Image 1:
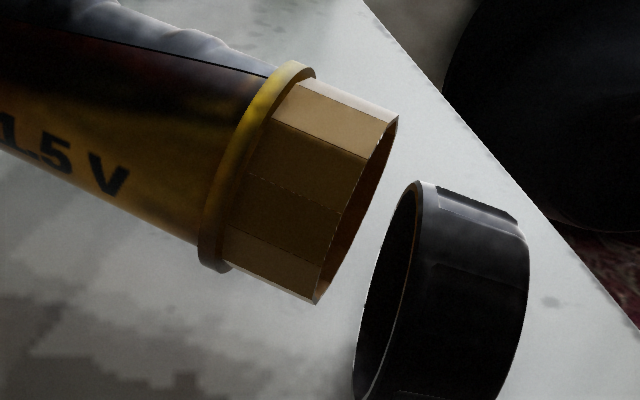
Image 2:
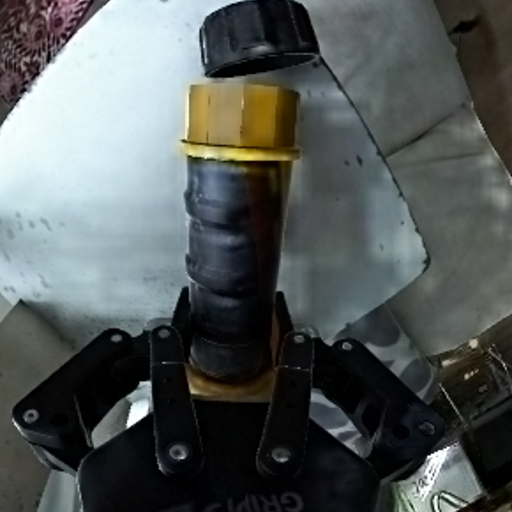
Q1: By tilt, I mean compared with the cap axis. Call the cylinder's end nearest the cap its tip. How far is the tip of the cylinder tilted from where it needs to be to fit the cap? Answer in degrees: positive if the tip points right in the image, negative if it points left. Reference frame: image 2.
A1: +14°
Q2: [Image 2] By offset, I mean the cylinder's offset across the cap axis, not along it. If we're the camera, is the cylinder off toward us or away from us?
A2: toward us
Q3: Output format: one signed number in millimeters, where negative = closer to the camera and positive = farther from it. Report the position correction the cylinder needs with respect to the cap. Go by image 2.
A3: 12.9
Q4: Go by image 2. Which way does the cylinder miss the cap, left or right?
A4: left
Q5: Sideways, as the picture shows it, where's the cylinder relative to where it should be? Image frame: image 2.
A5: Too far left
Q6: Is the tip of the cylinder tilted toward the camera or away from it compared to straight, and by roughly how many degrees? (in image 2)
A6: Away from the camera, 2°
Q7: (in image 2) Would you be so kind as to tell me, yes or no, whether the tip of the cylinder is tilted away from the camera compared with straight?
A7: Yes
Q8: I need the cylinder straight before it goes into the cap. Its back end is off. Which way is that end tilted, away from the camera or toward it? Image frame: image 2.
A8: Toward the camera.
